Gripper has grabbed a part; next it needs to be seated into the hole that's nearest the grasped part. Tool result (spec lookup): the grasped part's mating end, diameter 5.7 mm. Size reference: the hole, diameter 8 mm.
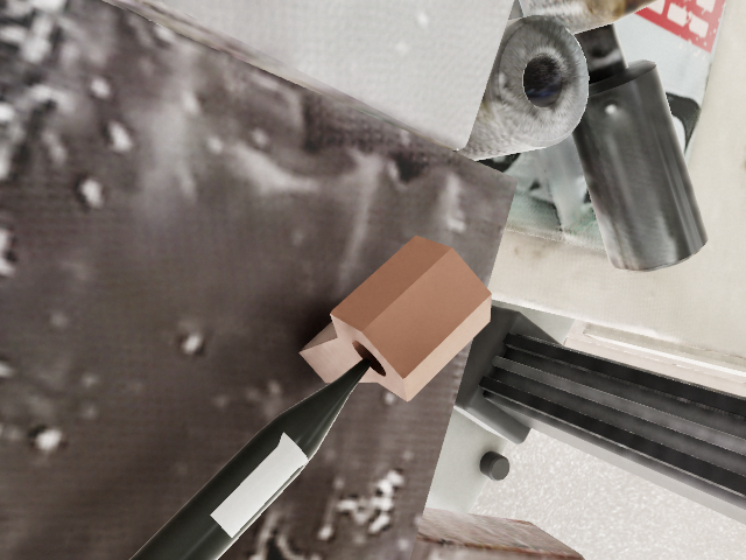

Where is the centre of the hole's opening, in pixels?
x=368, y=358
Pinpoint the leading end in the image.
x=368, y=360
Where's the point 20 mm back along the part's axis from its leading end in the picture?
x=278, y=452
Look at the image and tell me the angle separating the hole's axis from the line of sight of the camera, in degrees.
77.7
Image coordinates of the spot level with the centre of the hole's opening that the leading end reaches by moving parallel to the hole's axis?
x=371, y=357
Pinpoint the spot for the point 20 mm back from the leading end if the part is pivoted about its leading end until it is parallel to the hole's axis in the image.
x=274, y=449
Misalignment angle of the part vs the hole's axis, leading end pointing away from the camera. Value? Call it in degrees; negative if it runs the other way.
4.8
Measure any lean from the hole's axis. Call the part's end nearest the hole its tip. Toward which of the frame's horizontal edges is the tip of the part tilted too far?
Toward the top edge
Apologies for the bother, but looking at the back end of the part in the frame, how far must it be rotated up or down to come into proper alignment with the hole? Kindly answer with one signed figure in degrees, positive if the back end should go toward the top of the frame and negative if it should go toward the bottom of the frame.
+2.1°
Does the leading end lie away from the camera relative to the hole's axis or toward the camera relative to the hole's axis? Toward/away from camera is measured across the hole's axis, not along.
toward
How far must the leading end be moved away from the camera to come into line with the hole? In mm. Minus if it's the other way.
2
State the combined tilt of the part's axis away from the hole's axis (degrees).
5.2
